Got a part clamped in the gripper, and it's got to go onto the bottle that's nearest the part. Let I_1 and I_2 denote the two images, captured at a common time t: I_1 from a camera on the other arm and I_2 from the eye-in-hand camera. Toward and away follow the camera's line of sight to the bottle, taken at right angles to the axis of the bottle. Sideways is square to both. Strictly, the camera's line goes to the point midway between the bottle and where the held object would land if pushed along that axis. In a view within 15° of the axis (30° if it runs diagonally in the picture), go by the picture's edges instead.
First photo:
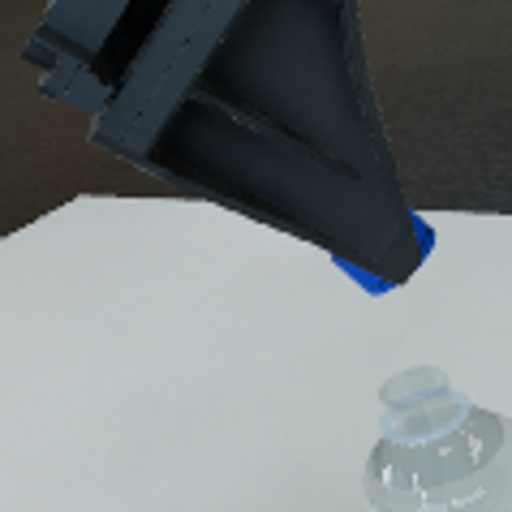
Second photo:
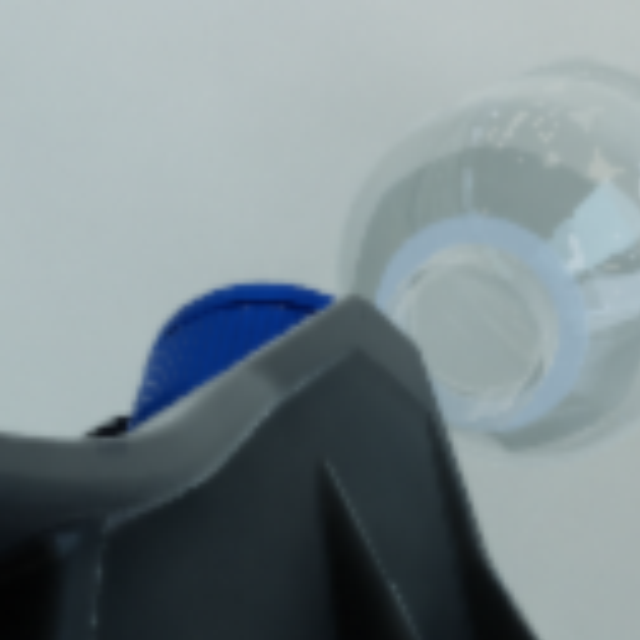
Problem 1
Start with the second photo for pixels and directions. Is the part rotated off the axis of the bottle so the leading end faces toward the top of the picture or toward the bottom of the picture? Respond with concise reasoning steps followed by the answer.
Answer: Leading end at (279, 388)
10 mm back along its center line: (265, 455)
If it were straight, that would be at (245, 418)
The difference has a component of 38.5 px toward the bottom of the picture
At about 9.38 px/mm, that's 38.5 / 9.38 = 4.1 mm
Its rear end leans asin(4.1 / 10) = 24° that way, so its leading end points toward the top of the picture
=> Up

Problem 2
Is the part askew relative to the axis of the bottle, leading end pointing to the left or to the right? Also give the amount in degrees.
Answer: 10 degrees left

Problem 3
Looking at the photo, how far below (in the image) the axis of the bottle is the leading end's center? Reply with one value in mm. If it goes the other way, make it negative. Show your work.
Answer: Leading end at (279, 388), bottle at (459, 348)
Gap along the axis ≈ 42.3 mm
Pushed straight on, it lands at (383, 293)
Its miss has a component of 48.0 px toward the top of the picture
Scale that way ≈ 7.04 px/mm
Offset = 48.0 / 7.04 = 6.8 mm
=> -6.8

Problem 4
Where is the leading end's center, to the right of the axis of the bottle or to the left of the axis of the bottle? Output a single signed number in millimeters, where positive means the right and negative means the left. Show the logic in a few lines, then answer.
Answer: Leading end at (279, 388), bottle at (459, 348)
Gap along the axis ≈ 42.3 mm
Pushed straight on, it lands at (383, 293)
Its miss has a component of 76.4 px to the left
Scale that way ≈ 6.9 px/mm
Offset = 76.4 / 6.9 = 11.1 mm
=> -11.1

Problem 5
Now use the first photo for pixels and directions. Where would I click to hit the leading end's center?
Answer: (401, 261)

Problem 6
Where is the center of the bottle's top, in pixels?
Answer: (413, 385)

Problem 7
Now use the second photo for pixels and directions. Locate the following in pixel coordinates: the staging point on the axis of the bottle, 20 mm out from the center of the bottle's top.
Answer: (423, 394)

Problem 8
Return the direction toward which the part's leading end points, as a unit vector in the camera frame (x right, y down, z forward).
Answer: [0.11, -0.43, 0.90]

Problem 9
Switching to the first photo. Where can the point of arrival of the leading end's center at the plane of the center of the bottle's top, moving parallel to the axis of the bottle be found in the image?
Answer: (442, 366)
